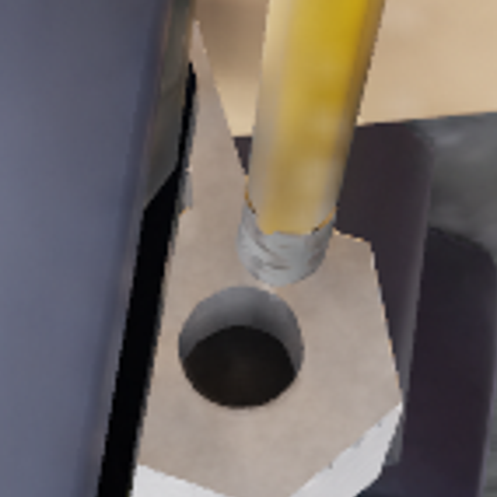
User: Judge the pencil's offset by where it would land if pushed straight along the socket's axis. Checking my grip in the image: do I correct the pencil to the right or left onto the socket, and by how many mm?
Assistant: Left, 2.7 mm
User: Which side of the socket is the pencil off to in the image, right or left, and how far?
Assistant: Right, 2.7 mm
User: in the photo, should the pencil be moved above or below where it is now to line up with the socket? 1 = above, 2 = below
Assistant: 2
